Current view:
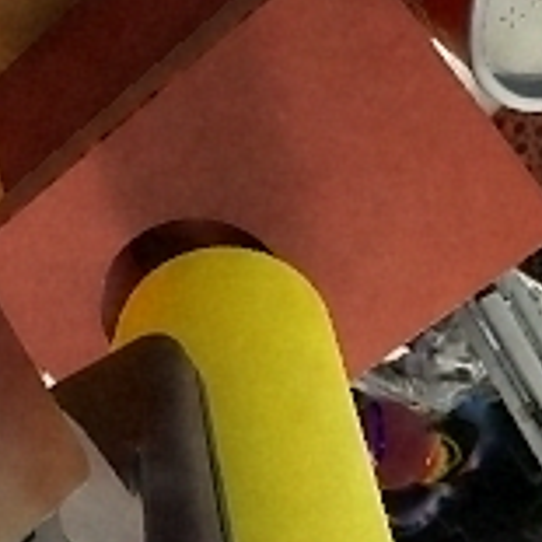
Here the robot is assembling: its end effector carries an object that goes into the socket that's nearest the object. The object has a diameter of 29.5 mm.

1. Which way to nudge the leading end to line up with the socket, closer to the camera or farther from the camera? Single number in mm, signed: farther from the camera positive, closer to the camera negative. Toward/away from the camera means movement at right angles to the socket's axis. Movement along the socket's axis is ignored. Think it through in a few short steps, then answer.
Leading end at (224, 347), socket at (196, 308)
Gap along the axis ≈ 20.3 mm
Pushed straight in, it lands at (224, 284)
Its miss has a component of 25.2 px closer to the camera
Scale that way ≈ 5.64 px/mm
Offset = 25.2 / 5.64 = 4.5 mm
So: 4.5
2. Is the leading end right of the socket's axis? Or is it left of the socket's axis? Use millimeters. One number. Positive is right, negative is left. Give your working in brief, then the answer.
Leading end at (224, 347), socket at (196, 308)
Gap along the axis ≈ 20.3 mm
Pushed straight in, it lands at (224, 284)
Its miss has a component of 27.4 px right
Scale that way ≈ 6.22 px/mm
Offset = 27.4 / 6.22 = 4.4 mm
So: 4.4
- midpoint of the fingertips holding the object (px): (161, 533)
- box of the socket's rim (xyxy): [99, 218, 292, 391]
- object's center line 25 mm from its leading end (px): (225, 459)
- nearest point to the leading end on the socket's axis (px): (191, 374)
